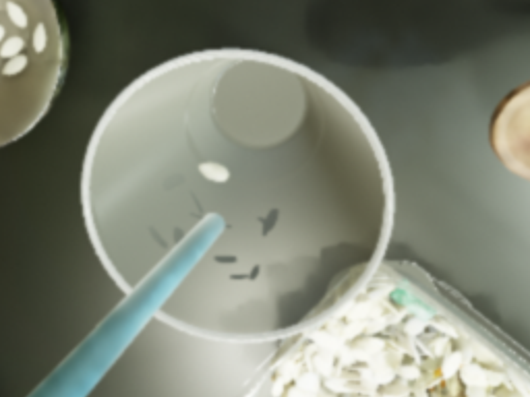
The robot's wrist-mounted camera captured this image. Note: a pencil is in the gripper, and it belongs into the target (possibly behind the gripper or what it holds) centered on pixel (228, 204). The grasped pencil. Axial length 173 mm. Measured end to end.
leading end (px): (214, 222)
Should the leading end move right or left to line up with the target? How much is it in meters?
right, 0.0024 m
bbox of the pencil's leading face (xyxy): [204, 211, 225, 233]
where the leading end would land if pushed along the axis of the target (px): (218, 211)
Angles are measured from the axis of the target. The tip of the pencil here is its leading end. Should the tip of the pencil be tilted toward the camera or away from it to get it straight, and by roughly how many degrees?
Toward the camera, 2°
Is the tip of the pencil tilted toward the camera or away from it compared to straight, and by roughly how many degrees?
Away from the camera, 2°
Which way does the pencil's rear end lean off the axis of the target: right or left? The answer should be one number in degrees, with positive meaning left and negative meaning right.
9
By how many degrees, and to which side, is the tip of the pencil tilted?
9° to the right
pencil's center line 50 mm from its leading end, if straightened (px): (186, 310)
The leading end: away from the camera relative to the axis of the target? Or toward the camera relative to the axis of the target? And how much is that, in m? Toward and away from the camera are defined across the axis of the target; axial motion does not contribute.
away, 0.0030 m
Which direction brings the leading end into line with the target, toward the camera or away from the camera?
toward
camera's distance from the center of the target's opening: 18.9 cm
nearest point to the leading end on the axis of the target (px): (225, 216)
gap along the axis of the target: 0.0097 m
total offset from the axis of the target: 0.0039 m
